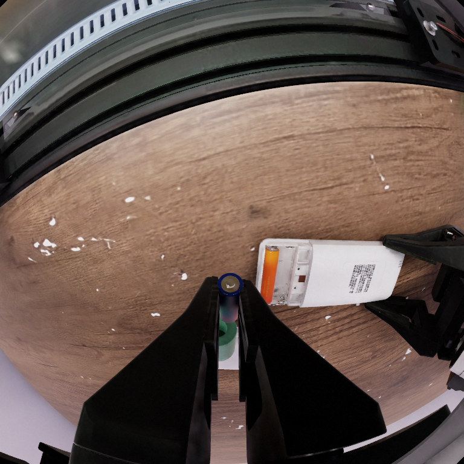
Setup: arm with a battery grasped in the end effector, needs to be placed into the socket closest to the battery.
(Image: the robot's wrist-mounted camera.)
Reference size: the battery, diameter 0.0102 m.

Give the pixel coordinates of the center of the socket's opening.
(217, 328)
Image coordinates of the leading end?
(228, 314)
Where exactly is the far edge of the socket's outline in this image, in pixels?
(217, 319)
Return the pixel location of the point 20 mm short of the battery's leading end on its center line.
(229, 303)
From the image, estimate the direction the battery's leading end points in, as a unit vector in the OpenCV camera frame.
[-0.03, 0.61, 0.79]
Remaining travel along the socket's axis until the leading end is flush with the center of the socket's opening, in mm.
10 mm
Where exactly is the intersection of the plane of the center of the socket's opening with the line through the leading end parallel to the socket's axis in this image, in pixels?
(228, 322)
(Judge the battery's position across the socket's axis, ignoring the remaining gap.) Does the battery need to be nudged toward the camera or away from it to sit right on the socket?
Toward it
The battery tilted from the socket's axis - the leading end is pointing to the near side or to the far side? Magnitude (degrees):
10 degrees to the far side
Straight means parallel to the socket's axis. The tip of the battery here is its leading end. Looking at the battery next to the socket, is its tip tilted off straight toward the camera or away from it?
Its tip is tilted off away from the camera.
